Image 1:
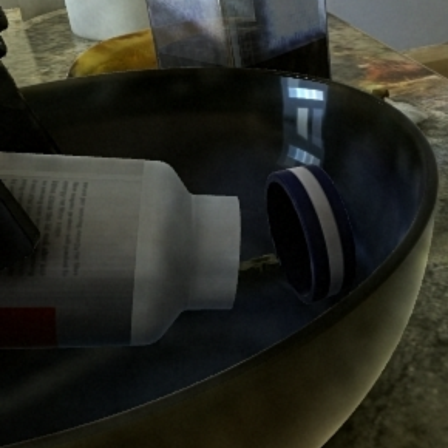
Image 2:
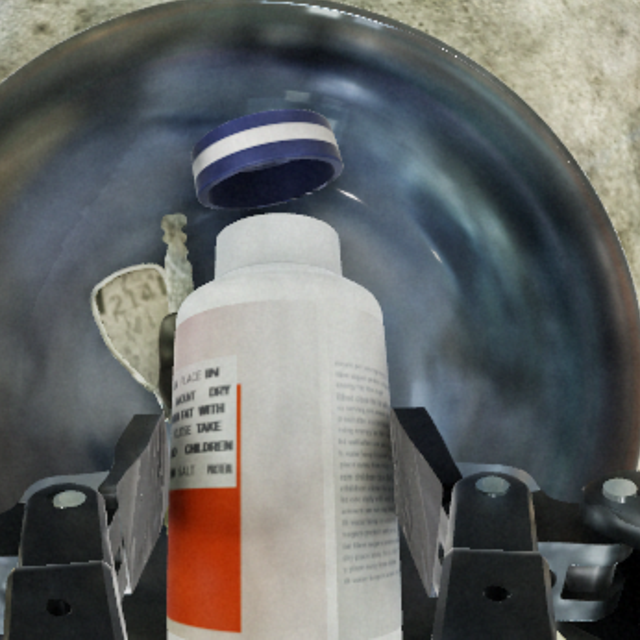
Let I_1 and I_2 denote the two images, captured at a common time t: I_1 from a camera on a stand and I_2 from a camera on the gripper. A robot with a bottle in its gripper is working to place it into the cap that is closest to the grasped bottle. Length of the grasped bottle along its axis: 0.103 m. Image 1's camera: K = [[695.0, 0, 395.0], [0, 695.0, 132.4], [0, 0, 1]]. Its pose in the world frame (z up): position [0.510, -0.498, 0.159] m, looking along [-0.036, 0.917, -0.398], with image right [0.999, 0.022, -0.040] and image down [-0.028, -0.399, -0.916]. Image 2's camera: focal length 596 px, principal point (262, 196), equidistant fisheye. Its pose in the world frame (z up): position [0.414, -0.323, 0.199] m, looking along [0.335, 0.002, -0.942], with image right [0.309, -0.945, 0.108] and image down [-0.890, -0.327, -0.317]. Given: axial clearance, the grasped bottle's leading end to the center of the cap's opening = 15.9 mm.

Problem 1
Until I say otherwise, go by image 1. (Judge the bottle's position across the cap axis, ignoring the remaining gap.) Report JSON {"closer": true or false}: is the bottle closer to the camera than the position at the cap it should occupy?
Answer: {"closer": false}
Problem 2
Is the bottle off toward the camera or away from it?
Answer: away
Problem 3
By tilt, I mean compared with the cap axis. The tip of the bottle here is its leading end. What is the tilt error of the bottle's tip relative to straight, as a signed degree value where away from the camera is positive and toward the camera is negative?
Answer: -4°
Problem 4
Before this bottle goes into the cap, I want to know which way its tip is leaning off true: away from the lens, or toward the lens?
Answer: Toward the lens
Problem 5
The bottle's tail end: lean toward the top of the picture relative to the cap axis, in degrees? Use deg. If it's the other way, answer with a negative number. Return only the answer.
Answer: 18
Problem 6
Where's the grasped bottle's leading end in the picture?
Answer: (233, 252)
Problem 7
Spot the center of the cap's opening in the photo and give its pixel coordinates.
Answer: (288, 238)
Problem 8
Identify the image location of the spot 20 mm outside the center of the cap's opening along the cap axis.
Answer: (221, 259)
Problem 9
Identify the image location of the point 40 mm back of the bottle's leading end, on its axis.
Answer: (80, 249)
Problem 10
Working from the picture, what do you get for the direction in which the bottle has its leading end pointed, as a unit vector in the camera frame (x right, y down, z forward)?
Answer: [0.94, 0.07, 0.32]
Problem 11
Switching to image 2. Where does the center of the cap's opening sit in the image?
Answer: (271, 185)
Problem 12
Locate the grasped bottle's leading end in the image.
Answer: (277, 244)
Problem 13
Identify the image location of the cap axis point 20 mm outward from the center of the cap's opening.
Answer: (288, 258)
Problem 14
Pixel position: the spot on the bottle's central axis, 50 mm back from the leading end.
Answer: (281, 439)
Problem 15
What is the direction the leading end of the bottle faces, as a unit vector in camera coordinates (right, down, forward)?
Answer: [-0.01, -0.85, 0.53]
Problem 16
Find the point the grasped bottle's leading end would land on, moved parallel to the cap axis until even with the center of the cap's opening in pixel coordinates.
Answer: (264, 186)
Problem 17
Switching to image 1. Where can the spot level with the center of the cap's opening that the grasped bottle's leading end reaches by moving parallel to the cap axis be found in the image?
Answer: (285, 235)
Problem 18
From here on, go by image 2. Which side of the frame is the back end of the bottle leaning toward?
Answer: Left
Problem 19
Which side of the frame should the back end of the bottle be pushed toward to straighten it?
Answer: Right
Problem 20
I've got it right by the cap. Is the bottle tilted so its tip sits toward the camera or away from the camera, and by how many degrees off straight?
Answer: Tip away from the camera, 16°
